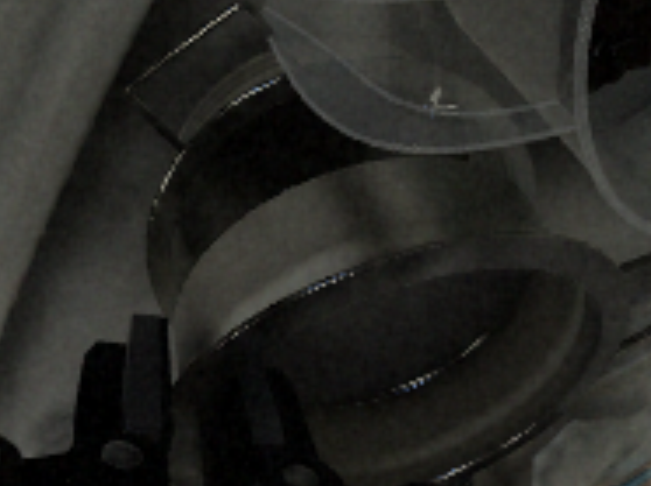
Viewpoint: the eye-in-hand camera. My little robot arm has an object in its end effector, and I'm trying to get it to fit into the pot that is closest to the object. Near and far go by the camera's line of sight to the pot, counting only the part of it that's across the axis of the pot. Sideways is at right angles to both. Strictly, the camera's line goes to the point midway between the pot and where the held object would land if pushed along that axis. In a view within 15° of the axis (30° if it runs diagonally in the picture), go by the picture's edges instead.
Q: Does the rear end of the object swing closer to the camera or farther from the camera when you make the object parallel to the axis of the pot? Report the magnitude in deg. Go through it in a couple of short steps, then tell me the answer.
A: If it were straight, the object would be seen about 43° from end-on
It's seen about 54° from end-on
Its rear end leans 54 - 43 = 11° farther from the camera, so its leading end points closer to the camera
=> 11° closer

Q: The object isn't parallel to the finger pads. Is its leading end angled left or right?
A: Left
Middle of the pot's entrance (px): [353, 250]
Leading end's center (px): [364, 302]
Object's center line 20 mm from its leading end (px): [392, 375]
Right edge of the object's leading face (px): [536, 228]
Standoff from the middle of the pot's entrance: 17.4 mm
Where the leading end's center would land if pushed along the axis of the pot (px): [346, 256]
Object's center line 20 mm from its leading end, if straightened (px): [390, 364]
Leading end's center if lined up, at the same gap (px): [372, 295]
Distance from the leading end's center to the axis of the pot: 2.3 mm
